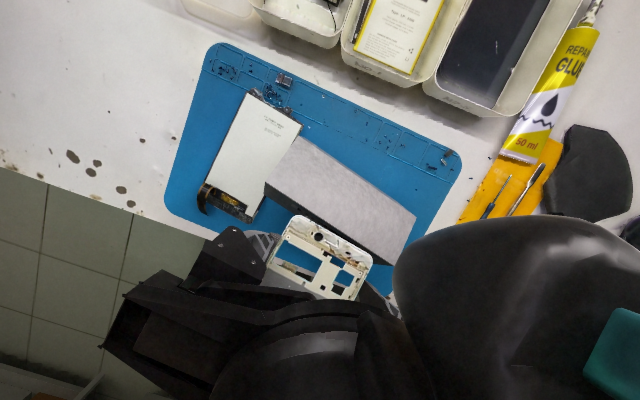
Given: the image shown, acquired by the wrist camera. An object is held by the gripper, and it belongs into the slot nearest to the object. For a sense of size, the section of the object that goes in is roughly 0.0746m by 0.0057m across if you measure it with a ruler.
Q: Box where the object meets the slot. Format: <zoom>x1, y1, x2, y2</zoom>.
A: <zoom>280, 180, 430, 330</zoom>
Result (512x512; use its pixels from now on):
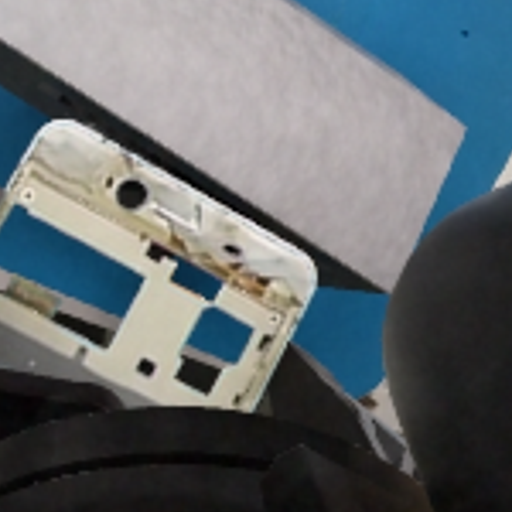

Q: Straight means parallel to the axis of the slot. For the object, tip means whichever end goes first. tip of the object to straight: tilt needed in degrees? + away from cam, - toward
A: +9°

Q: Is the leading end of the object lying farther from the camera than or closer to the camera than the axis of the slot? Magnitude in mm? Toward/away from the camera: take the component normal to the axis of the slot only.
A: Hard to tell from this view: somewhere between 29.0 mm closer and 13.0 mm closer. A closer look or another angle would help.

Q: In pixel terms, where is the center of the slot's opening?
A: [186, 179]

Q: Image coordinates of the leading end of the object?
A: [191, 187]

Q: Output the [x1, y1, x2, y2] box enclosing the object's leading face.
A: [63, 114, 316, 259]

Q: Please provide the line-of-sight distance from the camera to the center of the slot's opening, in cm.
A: 20.7 cm

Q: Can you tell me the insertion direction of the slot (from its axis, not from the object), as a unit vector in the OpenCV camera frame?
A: [0.50, -0.81, 0.31]

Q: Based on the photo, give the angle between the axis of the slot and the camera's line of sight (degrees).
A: 77°

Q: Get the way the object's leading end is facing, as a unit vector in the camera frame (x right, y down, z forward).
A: [0.49, -0.86, 0.16]

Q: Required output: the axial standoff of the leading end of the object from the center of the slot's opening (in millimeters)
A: 4.8 mm

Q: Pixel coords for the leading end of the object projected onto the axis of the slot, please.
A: [177, 195]

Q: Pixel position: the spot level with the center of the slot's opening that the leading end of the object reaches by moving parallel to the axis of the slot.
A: [200, 170]
